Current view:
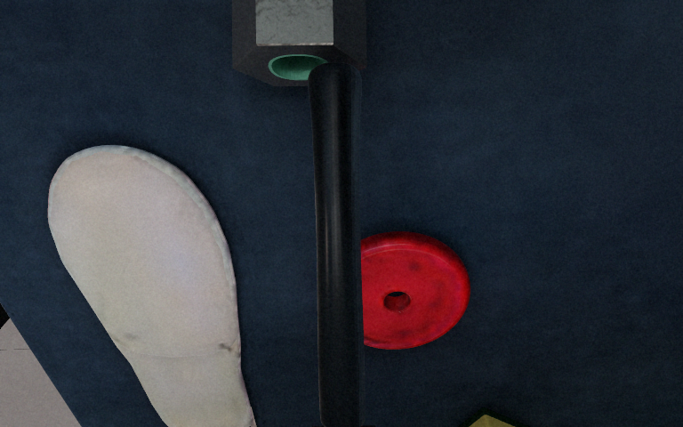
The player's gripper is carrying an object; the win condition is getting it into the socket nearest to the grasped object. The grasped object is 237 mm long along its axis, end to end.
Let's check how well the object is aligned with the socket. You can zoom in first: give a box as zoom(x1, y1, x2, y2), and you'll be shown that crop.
zoom(160, 0, 520, 360)
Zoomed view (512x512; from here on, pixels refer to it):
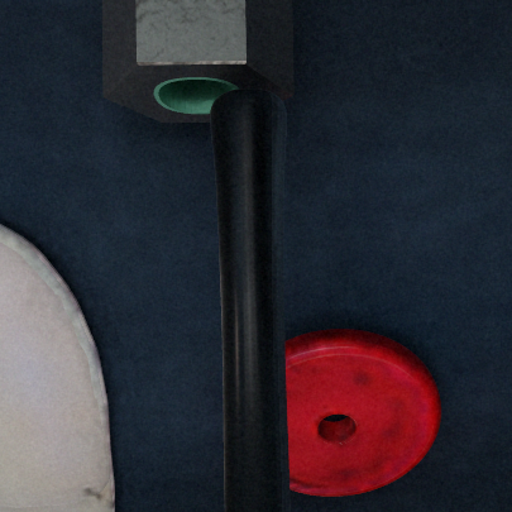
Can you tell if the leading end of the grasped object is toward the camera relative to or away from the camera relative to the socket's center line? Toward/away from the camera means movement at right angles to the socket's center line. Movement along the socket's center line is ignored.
toward
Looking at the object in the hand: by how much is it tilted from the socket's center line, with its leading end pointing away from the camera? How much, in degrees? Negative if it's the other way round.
-2
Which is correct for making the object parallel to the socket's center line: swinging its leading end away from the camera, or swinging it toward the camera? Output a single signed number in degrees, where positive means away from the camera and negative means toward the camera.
2
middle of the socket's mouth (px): [198, 97]
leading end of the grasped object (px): [248, 99]
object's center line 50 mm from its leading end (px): [252, 289]
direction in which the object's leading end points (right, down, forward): [-0.02, -1.00, 0.00]
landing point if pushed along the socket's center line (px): [247, 83]
